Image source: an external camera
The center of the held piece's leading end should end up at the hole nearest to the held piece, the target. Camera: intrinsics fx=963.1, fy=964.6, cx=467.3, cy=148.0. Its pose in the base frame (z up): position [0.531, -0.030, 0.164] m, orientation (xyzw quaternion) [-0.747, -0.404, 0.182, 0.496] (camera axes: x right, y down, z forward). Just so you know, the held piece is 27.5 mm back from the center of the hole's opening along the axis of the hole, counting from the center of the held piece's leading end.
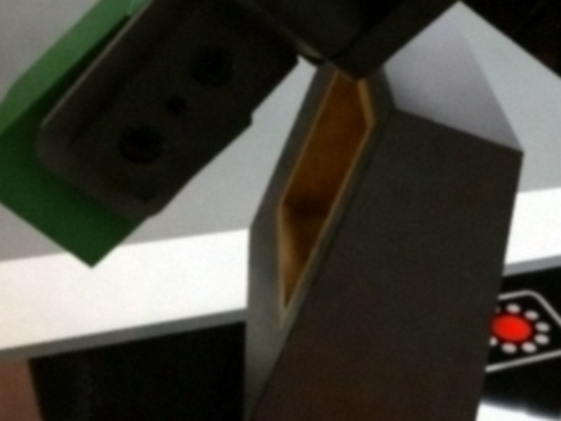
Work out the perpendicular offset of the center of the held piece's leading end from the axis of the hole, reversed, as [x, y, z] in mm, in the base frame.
[-7.6, 3.9, 0.0]
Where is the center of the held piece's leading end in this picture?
(179, 149)
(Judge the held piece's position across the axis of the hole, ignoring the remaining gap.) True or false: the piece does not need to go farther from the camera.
False
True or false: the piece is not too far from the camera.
True
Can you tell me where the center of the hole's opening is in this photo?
(318, 171)
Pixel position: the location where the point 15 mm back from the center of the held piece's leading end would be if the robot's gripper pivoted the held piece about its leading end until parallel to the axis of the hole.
(95, 124)
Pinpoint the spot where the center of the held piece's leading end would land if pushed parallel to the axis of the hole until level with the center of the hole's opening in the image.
(321, 192)
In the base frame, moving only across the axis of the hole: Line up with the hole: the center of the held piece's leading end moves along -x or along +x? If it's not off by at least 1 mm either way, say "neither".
-x
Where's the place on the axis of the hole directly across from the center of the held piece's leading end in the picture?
(182, 128)
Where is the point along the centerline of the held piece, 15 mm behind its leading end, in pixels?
(113, 95)
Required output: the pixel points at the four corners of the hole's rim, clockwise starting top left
(349, 45), (367, 128), (284, 311), (281, 204)
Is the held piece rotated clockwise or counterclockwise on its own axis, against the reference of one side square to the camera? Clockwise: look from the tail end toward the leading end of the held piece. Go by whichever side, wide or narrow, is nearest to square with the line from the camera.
Clockwise
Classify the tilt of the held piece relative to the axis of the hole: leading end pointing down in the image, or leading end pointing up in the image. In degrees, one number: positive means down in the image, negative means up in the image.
22
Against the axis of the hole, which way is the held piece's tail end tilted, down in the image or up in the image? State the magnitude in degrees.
22 degrees up
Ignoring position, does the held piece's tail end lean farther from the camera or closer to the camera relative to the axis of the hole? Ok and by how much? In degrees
11 degrees closer
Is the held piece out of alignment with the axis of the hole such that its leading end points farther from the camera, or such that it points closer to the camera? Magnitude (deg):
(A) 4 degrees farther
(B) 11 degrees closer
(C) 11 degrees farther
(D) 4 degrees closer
C
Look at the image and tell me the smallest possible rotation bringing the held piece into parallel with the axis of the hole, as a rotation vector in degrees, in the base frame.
[22, -11, 1]
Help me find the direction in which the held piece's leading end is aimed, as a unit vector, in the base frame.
[0.35, 0.65, -0.68]
